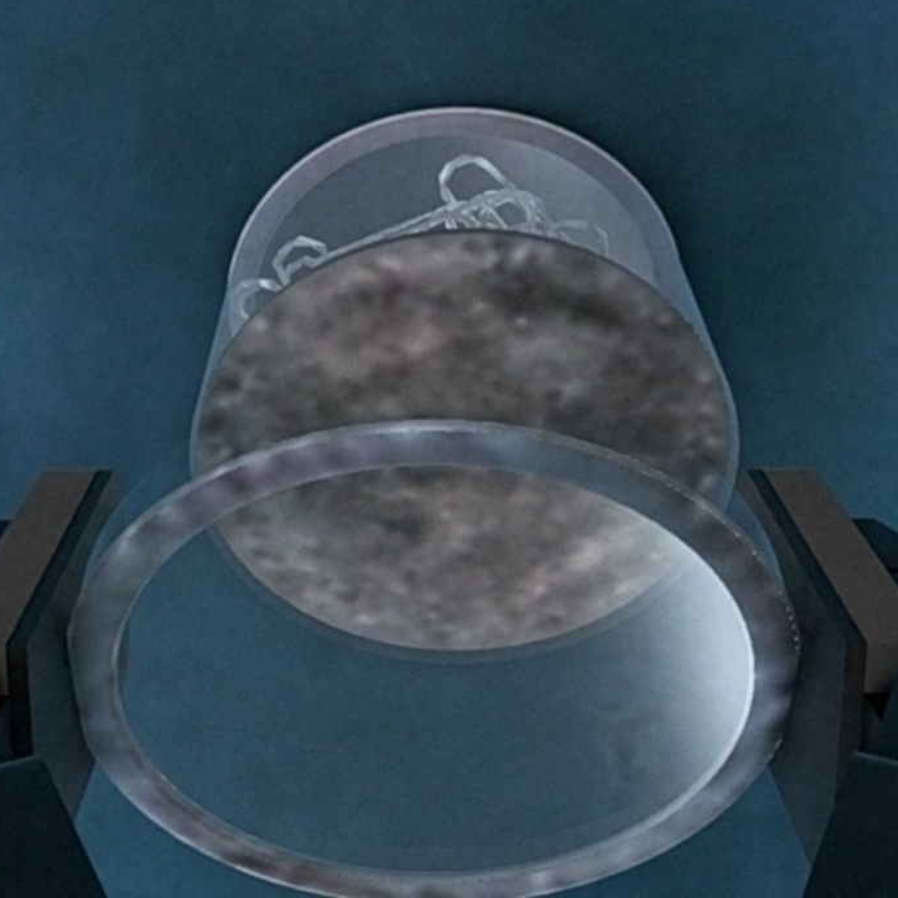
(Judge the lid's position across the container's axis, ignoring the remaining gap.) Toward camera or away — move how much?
8.3 mm away from the camera.
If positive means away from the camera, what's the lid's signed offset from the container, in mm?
-8.3 mm
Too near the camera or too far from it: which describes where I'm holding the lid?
Too near the camera.
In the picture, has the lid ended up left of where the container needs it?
Yes
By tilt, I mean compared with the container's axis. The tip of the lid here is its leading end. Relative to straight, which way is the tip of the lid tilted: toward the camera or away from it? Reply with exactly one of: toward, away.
toward
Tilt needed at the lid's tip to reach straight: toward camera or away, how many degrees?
Away, 4°
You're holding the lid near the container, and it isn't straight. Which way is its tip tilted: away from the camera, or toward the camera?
toward
